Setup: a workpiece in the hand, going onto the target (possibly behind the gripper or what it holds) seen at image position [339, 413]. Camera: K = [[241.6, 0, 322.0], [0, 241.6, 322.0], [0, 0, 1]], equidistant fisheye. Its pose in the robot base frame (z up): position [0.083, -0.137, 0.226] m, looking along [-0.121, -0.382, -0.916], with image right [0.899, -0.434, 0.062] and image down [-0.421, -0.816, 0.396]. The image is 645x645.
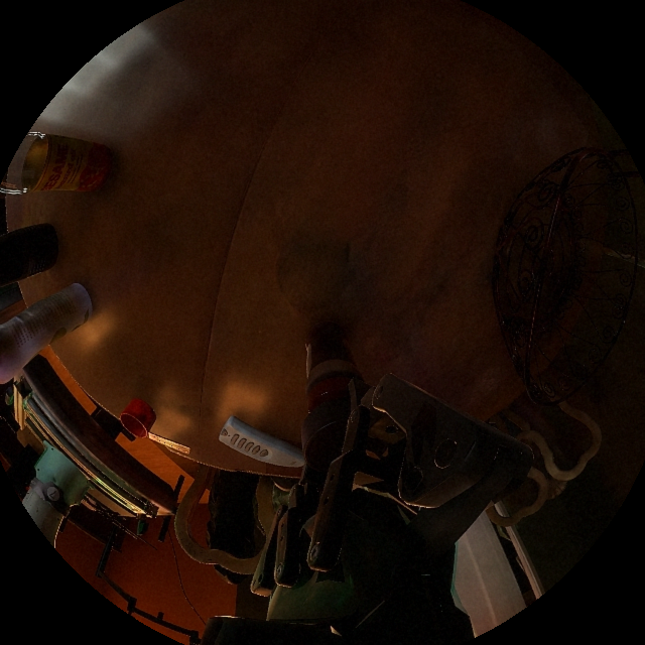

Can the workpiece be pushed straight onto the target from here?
No. Tilt the workpiece's tail end 5° left and 4° away from the camera, pivoting on its leading end. Then guide it straight on.

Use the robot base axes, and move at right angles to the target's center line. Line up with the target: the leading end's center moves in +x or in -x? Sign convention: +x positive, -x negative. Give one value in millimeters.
0

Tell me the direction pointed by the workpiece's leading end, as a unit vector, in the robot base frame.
[-0.11, -0.04, -0.99]

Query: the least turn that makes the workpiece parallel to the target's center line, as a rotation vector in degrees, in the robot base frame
[2, -6, 0]

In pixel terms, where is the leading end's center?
(341, 427)

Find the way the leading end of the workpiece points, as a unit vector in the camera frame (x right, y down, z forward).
[-0.14, -0.32, 0.94]

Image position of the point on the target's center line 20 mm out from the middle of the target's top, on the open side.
(343, 436)

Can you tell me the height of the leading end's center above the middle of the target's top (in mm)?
13 mm

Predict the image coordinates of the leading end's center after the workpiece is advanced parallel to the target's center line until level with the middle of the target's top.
(339, 413)

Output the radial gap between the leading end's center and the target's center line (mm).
0 mm
